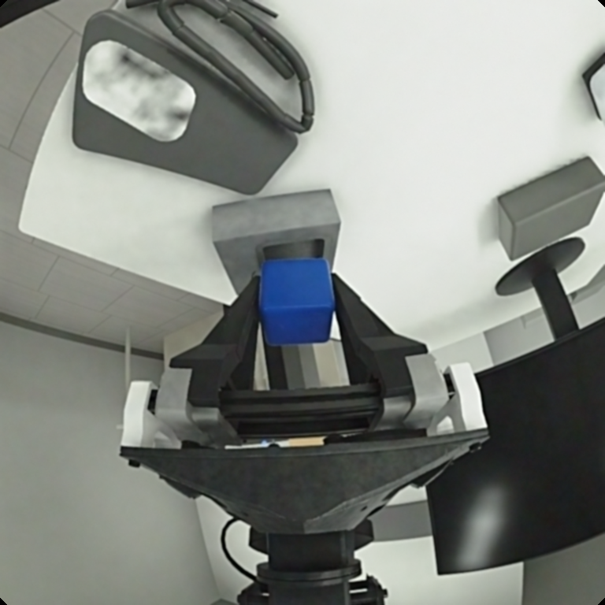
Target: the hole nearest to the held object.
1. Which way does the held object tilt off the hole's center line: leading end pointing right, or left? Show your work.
Leading end at (295, 279)
30 mm back along its center line: (297, 316)
If it were straight, that would be at (303, 321)
The difference has a component of 4.8 px left
At about 1.66 px/mm, that's 4.8 / 1.66 = 2.9 mm
Its back end leans asin(2.9 / 30) = 6° that way, so its leading end points right
=> Right
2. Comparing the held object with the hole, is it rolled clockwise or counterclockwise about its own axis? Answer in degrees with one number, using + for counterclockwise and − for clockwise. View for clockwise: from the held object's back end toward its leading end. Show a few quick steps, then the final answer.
Across its leading end, its midline runs from (265, 280) to (324, 278)
Matched to the hole, that would run from (266, 280) to (324, 277)
So it's rolled about 1° clockwise
=> -1
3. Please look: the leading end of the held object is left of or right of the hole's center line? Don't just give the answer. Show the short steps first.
Leading end at (295, 279), hole at (294, 259)
Gap along the axis ≈ 18.1 mm
Pushed straight in, it lands at (291, 256)
Its miss has a component of 2.6 px left
Scale that way ≈ 1.44 px/mm
Offset = 2.6 / 1.44 = 1.8 mm
=> Left
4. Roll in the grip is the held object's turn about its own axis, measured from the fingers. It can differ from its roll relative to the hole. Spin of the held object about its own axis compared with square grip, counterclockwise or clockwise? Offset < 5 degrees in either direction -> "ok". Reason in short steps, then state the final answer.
Across its leading end, its midline runs from (265, 280) to (324, 278)
Square in the fingers, that would run from (266, 281) to (324, 277)
So it's rolled about 2° clockwise
=> ok
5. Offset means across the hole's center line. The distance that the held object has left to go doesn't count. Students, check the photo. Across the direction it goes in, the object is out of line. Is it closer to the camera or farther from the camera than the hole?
Closer
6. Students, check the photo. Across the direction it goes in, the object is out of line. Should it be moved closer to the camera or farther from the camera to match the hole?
Farther
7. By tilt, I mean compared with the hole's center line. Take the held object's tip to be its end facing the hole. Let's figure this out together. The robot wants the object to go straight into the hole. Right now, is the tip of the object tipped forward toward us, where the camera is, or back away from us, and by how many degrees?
Back away from us, 16 degrees.
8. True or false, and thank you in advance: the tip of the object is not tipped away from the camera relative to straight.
False
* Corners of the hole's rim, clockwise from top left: (261, 246), (325, 237), (321, 269), (267, 278)
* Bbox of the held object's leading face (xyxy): [263, 256, 326, 299]
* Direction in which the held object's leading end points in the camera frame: [-0.05, -0.78, 0.63]
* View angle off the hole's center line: 58 degrees
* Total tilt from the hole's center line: 17 degrees
